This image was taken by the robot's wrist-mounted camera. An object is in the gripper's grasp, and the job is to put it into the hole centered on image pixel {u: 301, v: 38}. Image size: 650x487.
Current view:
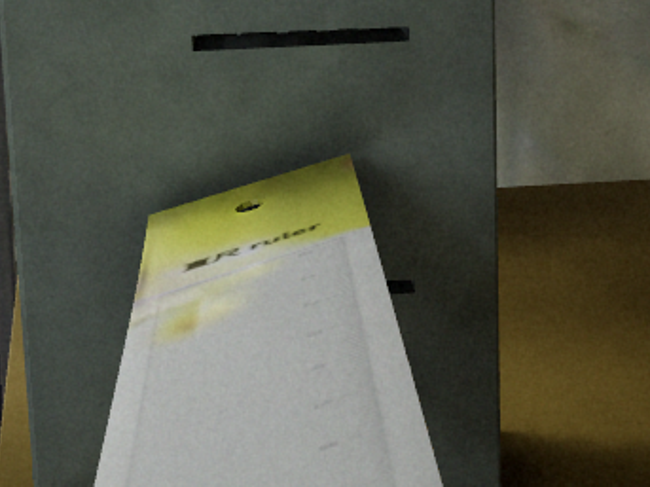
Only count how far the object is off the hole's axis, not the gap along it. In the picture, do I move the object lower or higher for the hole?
Move it higher in the picture.
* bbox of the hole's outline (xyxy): [191, 27, 408, 51]
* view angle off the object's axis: 16°
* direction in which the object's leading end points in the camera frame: [-0.05, -0.17, 0.98]

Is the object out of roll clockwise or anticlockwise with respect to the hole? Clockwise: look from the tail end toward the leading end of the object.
anticlockwise
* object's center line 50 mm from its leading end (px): (250, 286)

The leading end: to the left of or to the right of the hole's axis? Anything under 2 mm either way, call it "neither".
left

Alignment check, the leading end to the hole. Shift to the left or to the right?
right
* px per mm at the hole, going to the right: 5.6
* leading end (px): (250, 186)
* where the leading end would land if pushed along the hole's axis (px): (250, 183)

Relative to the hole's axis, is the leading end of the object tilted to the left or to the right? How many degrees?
0°
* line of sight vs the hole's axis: 10°
